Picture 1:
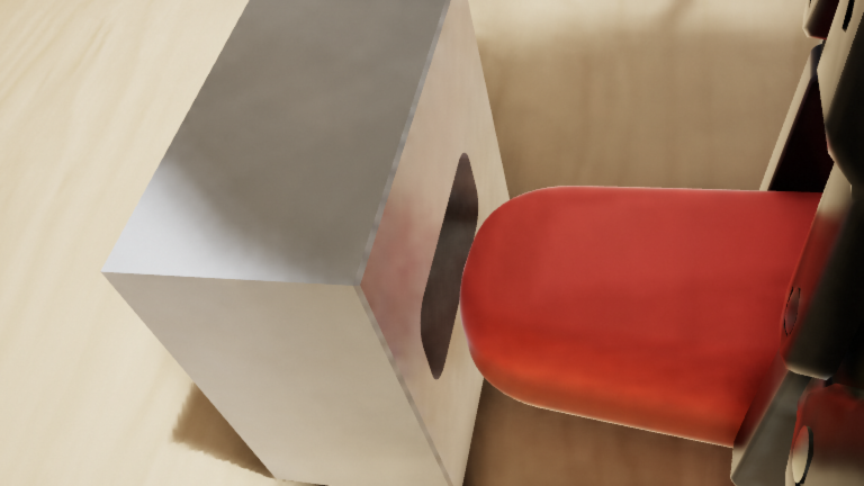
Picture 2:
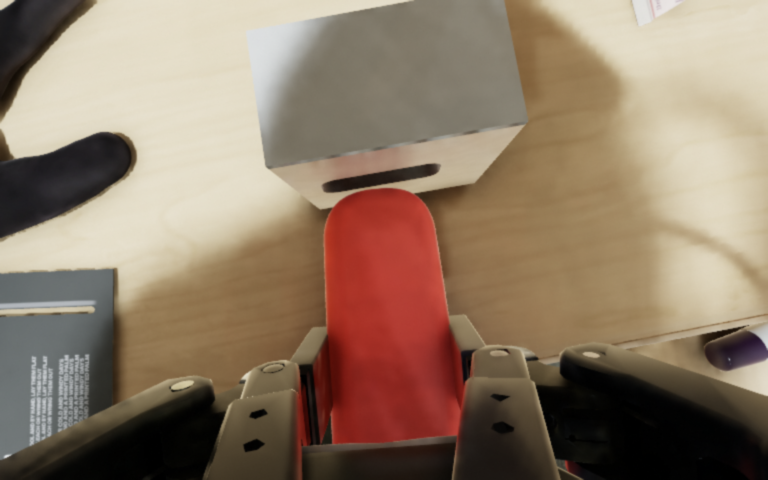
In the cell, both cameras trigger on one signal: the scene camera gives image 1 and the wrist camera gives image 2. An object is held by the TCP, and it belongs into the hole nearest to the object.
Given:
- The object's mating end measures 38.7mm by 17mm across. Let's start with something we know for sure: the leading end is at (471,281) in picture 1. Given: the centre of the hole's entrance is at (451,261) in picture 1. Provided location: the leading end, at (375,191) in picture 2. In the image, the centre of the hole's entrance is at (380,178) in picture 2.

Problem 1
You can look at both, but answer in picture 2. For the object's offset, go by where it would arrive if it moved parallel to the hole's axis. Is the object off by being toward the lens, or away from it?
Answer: Away from the lens, 2.4 mm.
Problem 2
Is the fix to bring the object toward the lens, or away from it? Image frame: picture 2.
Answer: Toward the lens, 2.4 mm.
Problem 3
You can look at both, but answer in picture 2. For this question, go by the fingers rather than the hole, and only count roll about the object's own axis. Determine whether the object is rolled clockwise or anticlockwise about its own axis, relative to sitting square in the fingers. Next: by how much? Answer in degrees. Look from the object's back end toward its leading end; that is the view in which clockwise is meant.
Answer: 1° anticlockwise
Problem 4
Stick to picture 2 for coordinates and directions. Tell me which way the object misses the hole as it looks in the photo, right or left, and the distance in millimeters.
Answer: Left, 2.3 millimeters
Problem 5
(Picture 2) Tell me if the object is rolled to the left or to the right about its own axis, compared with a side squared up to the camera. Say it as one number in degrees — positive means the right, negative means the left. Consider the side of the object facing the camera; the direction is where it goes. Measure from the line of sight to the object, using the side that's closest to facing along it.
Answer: -3
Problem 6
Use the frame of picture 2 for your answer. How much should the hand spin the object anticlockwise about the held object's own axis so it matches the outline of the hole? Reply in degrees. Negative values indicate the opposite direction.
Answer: -1
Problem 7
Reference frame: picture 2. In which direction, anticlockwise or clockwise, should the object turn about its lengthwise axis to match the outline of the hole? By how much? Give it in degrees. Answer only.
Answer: 1° clockwise
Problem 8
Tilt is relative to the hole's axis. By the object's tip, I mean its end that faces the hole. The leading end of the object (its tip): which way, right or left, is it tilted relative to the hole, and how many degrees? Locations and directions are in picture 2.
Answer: Right, 4°
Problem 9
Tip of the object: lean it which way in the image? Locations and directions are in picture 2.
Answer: Left
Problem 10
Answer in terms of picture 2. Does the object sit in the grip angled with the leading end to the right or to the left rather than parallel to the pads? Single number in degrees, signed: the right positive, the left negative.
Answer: -1
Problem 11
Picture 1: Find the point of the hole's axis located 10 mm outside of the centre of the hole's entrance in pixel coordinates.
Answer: (509,263)
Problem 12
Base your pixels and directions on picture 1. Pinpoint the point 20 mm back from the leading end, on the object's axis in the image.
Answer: (590,294)
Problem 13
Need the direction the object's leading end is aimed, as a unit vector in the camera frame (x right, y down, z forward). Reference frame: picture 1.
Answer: [-0.94, -0.09, 0.34]
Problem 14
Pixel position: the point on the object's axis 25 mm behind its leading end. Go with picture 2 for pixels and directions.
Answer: (382,265)
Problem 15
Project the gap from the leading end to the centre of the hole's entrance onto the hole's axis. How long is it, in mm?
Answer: 3.5 mm
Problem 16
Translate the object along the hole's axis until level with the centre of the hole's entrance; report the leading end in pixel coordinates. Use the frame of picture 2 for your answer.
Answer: (373,181)
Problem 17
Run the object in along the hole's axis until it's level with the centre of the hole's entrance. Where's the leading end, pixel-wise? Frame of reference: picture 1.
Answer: (451,280)
